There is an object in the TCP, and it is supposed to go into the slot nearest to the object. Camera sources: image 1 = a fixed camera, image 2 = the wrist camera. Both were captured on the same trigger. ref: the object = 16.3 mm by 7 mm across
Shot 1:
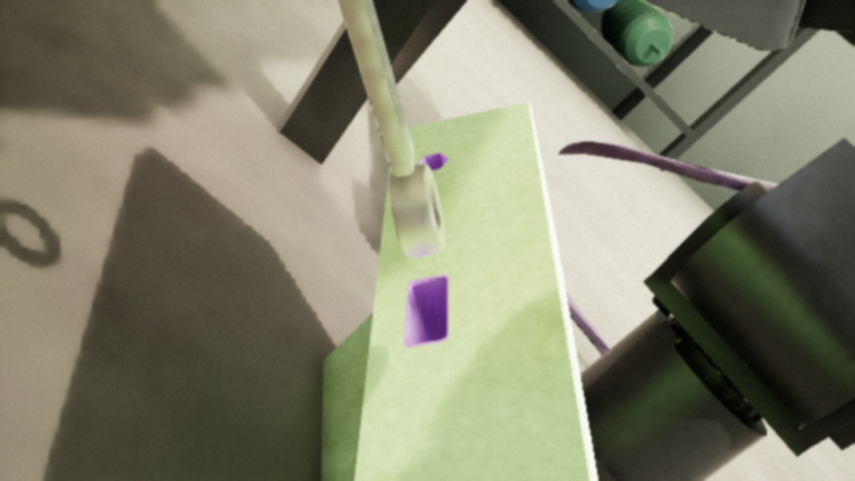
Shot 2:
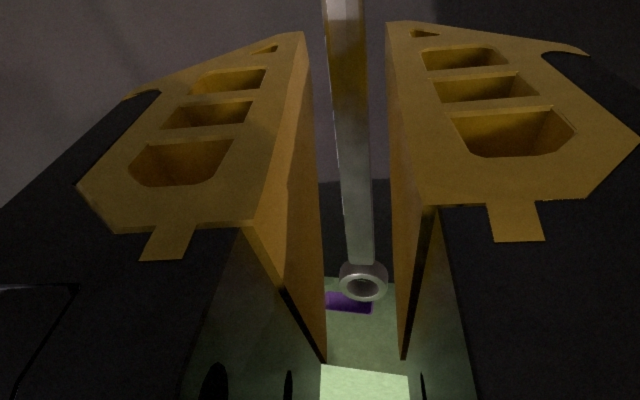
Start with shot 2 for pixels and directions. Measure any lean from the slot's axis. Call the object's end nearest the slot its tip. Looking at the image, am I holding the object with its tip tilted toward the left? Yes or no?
No
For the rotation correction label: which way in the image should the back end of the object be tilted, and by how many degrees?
Right, 2°
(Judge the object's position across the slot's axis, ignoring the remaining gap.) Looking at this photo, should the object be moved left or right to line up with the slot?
It should be moved left.
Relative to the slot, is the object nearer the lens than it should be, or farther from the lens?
Nearer
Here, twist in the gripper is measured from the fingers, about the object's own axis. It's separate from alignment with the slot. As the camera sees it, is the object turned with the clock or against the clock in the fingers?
with
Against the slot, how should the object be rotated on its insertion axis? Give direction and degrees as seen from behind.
Clockwise 2°
